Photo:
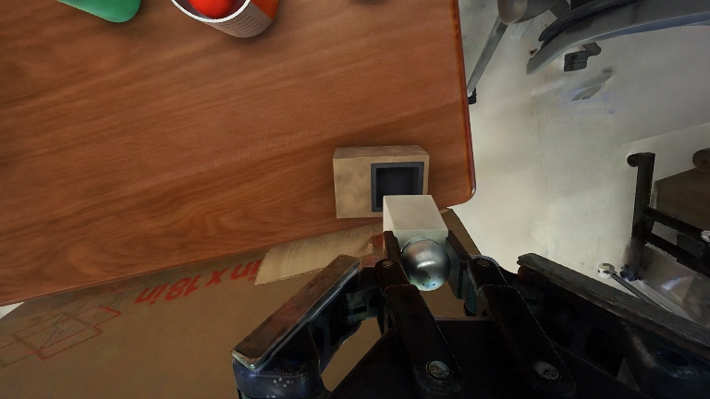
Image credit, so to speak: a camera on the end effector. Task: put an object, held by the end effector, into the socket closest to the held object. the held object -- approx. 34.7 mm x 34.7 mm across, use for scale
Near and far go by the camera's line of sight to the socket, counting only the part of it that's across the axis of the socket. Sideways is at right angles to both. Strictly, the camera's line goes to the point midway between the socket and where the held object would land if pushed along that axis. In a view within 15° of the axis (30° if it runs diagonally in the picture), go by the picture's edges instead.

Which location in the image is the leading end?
x=406, y=217
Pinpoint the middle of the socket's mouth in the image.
x=397, y=187
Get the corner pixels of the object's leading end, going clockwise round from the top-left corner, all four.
x=383, y=195, x=431, y=194, x=428, y=238, x=383, y=238
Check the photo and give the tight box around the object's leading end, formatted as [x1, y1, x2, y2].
[383, 194, 431, 238]
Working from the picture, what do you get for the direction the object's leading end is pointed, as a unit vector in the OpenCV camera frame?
[0.04, -0.30, 0.95]
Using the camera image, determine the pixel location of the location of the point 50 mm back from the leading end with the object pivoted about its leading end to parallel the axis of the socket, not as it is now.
x=421, y=253
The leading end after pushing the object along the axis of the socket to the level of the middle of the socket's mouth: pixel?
x=399, y=200
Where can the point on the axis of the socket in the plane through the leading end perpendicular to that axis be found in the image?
x=403, y=202
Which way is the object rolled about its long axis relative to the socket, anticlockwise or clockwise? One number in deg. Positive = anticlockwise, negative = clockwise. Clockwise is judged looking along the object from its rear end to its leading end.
-0.4
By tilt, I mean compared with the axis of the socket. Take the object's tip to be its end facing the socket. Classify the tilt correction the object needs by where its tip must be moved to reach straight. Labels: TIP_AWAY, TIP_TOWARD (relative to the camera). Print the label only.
TIP_TOWARD
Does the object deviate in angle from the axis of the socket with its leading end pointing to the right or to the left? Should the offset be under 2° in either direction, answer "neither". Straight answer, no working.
neither
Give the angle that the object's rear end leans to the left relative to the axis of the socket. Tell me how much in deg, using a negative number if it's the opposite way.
0.6
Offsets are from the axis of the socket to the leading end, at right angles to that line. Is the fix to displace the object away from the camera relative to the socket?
No
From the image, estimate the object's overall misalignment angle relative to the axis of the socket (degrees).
4.1°
